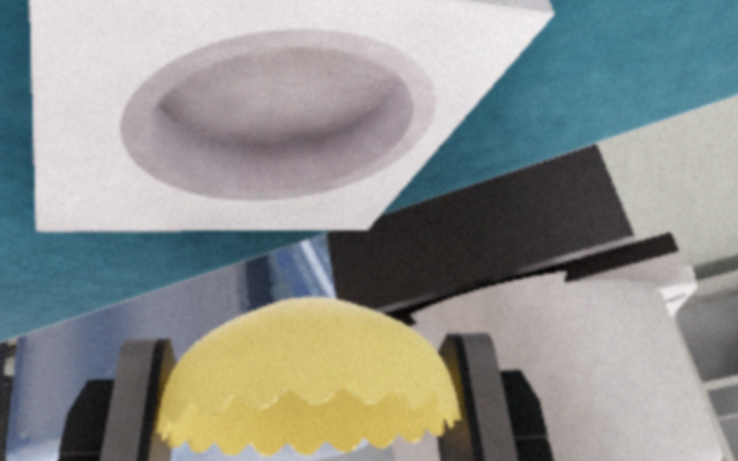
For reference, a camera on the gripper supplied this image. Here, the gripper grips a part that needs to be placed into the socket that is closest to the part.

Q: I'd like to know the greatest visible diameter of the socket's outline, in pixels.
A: 268

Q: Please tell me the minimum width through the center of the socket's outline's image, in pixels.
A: 141

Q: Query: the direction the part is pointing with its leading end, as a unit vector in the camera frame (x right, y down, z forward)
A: [-0.06, -0.83, 0.56]

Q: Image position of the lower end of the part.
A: (307, 311)

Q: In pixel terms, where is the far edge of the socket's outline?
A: (292, 189)

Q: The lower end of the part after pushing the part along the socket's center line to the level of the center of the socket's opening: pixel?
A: (288, 162)

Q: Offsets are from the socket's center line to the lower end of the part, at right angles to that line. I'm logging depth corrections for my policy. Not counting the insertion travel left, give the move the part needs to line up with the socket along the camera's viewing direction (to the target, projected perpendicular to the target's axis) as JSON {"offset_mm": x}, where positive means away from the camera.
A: {"offset_mm": -12}

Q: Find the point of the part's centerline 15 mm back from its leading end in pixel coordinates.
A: (309, 402)

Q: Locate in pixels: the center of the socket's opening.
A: (284, 130)

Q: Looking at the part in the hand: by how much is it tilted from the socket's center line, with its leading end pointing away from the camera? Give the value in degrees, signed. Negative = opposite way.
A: +1.2

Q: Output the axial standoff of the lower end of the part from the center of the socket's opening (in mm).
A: 30

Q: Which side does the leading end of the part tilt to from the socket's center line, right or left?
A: Right

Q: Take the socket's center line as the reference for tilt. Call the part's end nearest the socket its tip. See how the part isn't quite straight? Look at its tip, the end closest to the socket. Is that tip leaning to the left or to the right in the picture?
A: Right

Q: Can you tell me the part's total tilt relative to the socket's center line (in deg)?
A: 5.8
